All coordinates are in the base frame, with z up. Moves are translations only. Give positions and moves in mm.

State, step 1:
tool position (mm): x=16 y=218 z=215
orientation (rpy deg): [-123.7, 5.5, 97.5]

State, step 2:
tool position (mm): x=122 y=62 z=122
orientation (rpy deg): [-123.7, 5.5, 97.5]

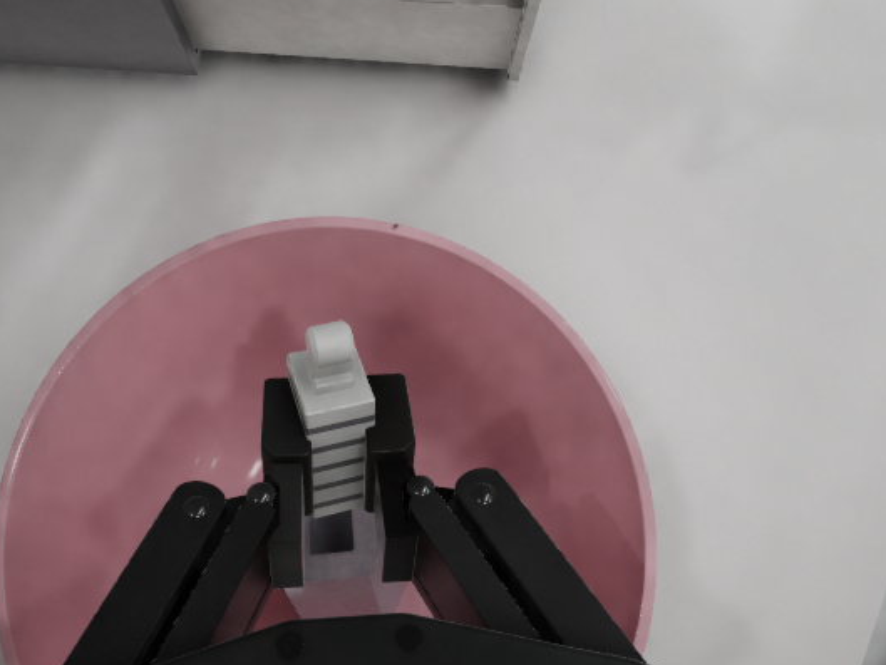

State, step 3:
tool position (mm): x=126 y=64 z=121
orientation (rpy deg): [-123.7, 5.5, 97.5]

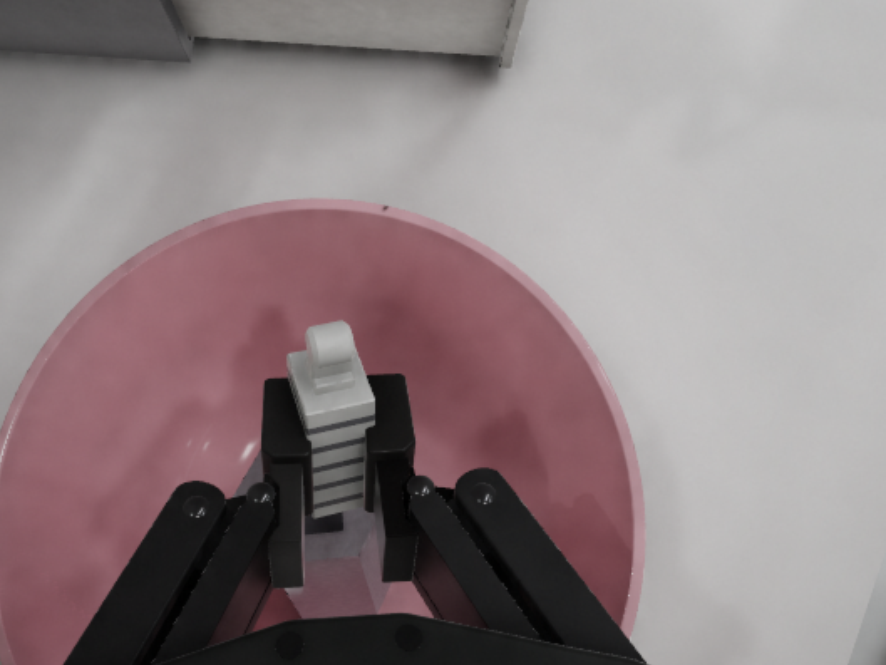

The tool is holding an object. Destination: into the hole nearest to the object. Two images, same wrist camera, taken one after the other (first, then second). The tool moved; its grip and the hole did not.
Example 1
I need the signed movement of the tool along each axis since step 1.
x=110 y=-154 z=-94

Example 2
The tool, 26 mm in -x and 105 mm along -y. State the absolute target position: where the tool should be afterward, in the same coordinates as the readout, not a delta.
x=100 y=-41 z=121
